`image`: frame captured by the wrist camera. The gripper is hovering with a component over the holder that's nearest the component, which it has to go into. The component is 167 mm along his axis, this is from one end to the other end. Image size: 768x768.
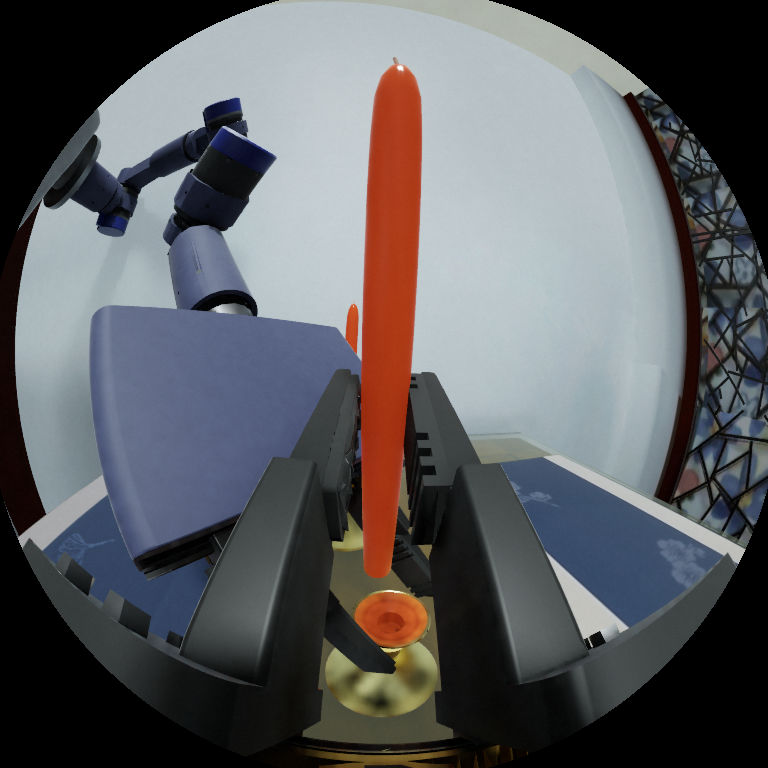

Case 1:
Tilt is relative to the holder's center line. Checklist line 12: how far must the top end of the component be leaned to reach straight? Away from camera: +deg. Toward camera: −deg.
18°

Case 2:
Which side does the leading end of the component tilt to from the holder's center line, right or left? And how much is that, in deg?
0°

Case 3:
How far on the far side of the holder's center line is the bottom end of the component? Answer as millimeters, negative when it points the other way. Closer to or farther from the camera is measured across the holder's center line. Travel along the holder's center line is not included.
12.0

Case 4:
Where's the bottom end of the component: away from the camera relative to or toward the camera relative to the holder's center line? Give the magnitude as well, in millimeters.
12.0 mm away

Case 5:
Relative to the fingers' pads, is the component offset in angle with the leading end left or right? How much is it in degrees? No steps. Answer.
0°
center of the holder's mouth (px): (391, 616)
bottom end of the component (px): (377, 567)
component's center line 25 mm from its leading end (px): (378, 538)
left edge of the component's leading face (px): (364, 566)
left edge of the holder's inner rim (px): (356, 612)
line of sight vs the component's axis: 27°
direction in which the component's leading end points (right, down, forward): [-0.04, 0.91, 0.42]
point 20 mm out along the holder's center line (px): (395, 590)
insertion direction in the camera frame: [-0.07, 0.99, 0.12]
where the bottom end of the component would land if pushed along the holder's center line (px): (375, 595)
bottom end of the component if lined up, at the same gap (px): (395, 589)
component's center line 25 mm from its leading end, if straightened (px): (380, 523)
